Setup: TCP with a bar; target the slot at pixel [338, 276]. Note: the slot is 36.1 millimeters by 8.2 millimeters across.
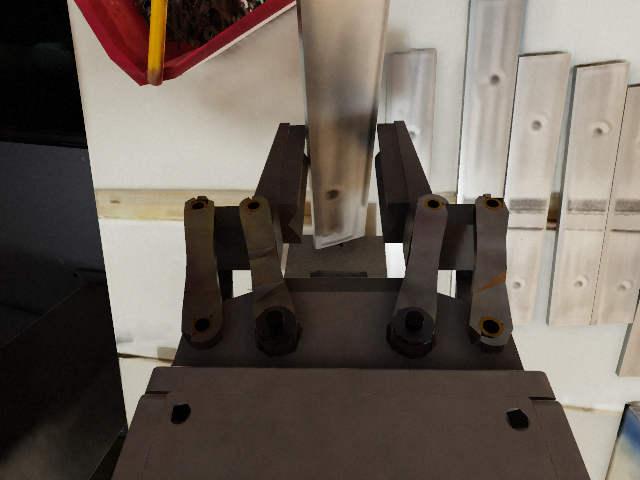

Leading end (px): (339, 239)
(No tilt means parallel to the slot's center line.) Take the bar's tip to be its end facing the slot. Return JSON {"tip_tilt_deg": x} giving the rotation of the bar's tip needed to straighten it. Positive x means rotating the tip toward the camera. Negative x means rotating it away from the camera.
{"tip_tilt_deg": 9}
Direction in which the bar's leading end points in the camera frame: [0.03, 0.58, 0.82]
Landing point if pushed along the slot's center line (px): (339, 253)
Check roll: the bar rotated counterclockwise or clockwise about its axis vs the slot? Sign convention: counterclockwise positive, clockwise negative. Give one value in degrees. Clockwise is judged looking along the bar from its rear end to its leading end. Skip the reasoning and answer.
21
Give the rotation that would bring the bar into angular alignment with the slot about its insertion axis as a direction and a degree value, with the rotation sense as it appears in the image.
clockwise 21 deg
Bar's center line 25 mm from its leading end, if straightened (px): (339, 210)
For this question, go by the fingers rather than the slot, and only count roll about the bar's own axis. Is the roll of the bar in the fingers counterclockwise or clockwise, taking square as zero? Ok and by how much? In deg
20° counterclockwise
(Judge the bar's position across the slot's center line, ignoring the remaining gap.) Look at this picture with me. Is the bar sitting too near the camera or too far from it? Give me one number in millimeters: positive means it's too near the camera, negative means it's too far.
-18.9 mm
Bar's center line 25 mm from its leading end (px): (339, 215)
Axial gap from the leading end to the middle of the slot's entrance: 13.2 mm
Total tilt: 9°
